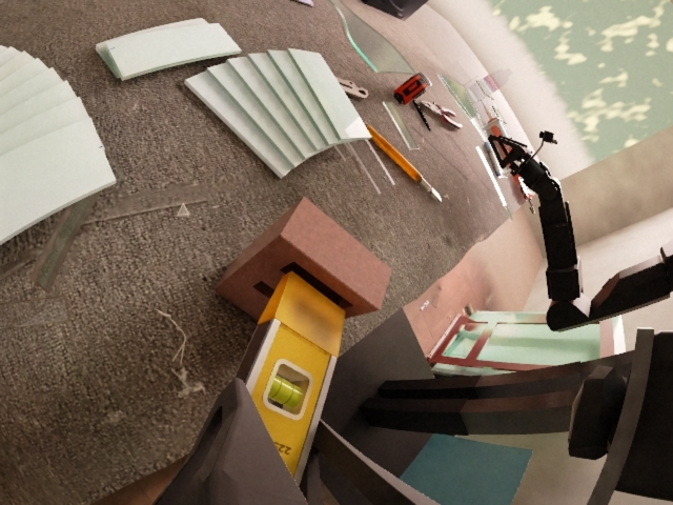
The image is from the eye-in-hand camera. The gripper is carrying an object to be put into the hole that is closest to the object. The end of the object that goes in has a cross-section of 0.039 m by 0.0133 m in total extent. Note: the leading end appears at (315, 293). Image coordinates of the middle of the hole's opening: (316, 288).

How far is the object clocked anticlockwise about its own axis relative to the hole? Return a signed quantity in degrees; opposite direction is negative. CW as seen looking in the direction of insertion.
-3
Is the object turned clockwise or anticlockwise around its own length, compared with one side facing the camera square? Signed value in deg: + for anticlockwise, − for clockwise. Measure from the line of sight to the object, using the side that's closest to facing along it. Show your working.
Across its leading end, its midline runs from (287, 272) to (340, 313)
Square to the camera, that would run from (281, 281) to (349, 306)
So it's rolled about 28° clockwise
Answer: -28
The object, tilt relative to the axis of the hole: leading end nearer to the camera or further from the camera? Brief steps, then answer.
If it were straight, the object would be seen about 63° from end-on
It's seen about 56° from end-on
Its back end leans 63 - 56 = 7° nearer to the camera, so its leading end points further from the camera
Answer: further
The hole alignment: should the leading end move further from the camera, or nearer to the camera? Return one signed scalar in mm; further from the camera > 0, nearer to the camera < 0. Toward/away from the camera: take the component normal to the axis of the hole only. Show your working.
Leading end at (315, 293), hole at (316, 288)
Gap along the axis ≈ 2.9 mm
Pushed straight in, it lands at (317, 289)
Its miss has a component of 1.4 px further from the camera
Scale that way ≈ 0.86 px/mm
Offset = 1.4 / 0.86 = 1.6 mm
Answer: -1.6
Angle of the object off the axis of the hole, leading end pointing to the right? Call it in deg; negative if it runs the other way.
-3
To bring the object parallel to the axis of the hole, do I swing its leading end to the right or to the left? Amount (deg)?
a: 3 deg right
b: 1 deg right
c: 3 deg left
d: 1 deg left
a
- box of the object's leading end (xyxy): [282, 269, 345, 314]
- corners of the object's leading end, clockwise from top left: (282, 275), (291, 269), (345, 311), (336, 314)
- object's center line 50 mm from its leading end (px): (283, 379)
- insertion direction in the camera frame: [0.33, -0.75, 0.58]
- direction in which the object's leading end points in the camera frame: [0.25, -0.70, 0.67]
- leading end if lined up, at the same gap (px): (315, 292)
